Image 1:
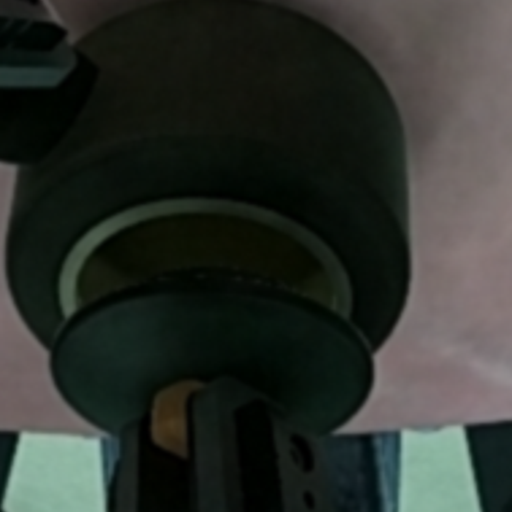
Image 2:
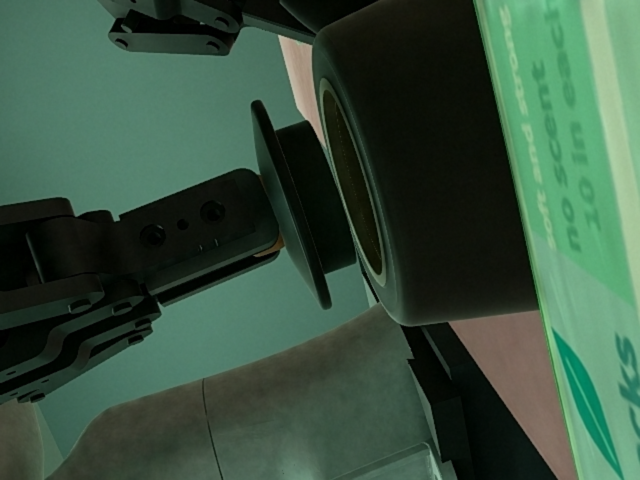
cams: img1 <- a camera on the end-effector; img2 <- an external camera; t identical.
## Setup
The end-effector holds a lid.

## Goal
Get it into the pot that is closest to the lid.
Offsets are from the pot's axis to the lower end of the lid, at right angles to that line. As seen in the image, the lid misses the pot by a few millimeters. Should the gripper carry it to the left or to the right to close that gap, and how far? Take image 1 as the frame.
To the left, 2.2 mm
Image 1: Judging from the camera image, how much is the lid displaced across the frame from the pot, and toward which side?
2.2 mm toward the right
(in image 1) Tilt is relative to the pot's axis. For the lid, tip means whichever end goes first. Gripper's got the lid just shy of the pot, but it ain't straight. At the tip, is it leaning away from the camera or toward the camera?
Toward
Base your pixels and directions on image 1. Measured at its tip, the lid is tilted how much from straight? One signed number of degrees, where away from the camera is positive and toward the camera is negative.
-3°
